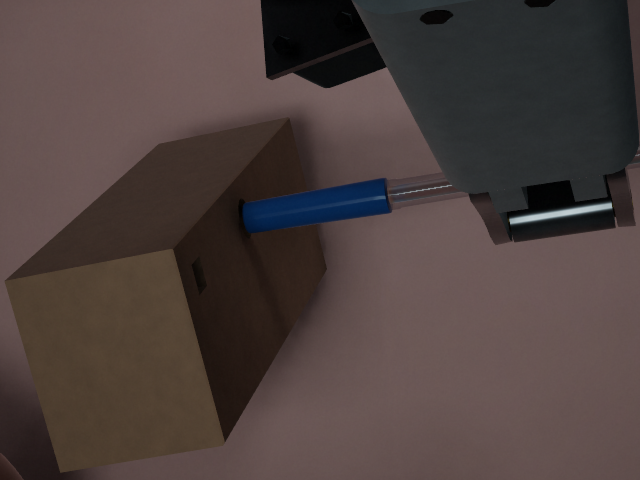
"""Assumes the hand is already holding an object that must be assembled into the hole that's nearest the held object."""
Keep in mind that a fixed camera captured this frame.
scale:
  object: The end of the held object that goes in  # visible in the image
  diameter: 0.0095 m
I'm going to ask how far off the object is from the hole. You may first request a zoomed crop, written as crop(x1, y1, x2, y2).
crop(210, 120, 380, 290)
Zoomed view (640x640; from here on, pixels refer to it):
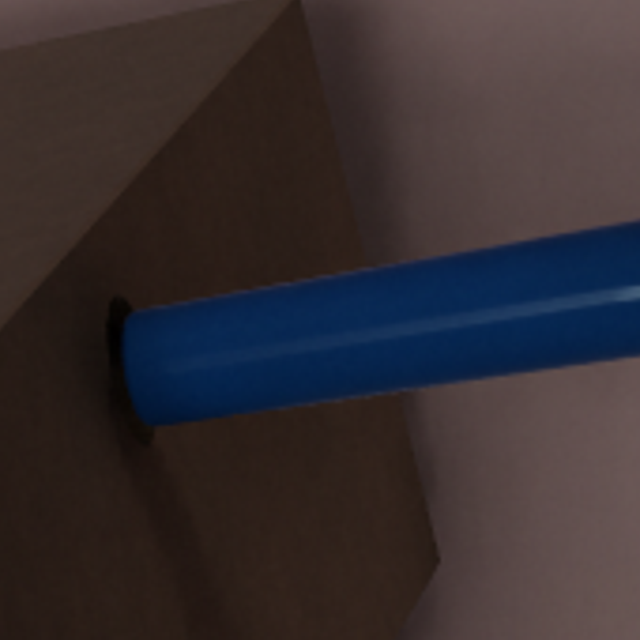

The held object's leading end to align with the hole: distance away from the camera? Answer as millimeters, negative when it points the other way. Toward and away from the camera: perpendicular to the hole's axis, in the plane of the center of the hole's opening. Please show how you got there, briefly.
Leading end at (134,370), hole at (131,370)
Gap along the axis ≈ 2.1 mm
Pushed straight in, it lands at (108,375)
Its miss has a component of 24.0 px towards the camera
Scale that way ≈ 3.6 px/mm
Offset = 24.0 / 3.6 = 6.7 mm
Answer: 6.7

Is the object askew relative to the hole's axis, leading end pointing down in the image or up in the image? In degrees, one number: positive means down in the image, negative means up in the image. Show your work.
Leading end at (134,370)
30 mm back along its center line: (527,306)
If it were straight, that would be at (524,294)
The difference has a component of 12.2 px down in the image
At about 13.72 px/mm, that's 12.2 / 13.72 = 0.9 mm
Its back end leans asin(0.9 / 30) = 2° that way, so its leading end points up in the image
Answer: -2

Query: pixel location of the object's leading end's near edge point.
(119,373)

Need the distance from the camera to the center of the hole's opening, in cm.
53.0 cm

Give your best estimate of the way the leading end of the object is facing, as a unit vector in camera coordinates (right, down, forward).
[-0.96, 0.15, 0.22]

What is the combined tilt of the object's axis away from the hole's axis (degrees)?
2°
